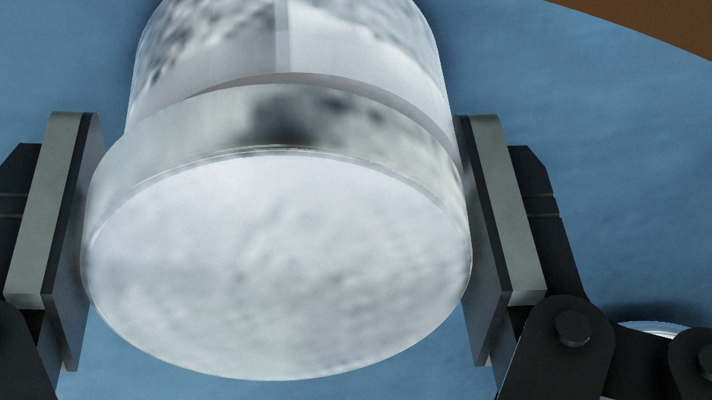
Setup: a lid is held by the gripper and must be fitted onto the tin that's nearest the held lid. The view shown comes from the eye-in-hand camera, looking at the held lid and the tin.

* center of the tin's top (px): (292, 209)
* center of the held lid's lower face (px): (278, 223)
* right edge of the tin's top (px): (465, 204)
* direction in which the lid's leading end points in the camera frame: [-0.05, -0.74, 0.67]
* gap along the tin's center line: 4 mm
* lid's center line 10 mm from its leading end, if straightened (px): (278, 270)

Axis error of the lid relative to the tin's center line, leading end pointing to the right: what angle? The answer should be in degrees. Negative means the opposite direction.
0

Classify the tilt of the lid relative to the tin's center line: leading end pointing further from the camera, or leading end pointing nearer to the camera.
nearer

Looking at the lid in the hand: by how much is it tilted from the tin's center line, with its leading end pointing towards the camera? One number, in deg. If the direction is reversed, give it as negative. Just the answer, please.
3
